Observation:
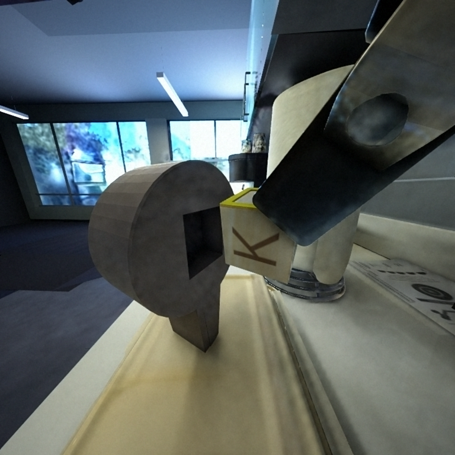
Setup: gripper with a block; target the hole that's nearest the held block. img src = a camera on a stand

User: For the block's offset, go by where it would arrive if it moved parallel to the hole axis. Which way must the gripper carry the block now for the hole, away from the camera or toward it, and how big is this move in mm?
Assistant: Toward the camera, 1.4 mm.
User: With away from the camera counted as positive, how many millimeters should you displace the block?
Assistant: -1.4 mm
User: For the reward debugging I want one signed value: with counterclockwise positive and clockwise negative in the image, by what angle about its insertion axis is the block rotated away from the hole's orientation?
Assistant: 10.9°
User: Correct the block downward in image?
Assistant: Yes
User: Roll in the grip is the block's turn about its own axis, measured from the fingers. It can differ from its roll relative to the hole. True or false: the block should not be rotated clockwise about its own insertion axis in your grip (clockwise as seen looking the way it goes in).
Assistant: False
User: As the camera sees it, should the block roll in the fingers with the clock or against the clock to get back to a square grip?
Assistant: with the clock
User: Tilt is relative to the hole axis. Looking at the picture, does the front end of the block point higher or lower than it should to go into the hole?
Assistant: higher
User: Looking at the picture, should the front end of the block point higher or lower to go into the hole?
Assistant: lower
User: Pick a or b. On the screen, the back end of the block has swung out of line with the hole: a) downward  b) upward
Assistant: a
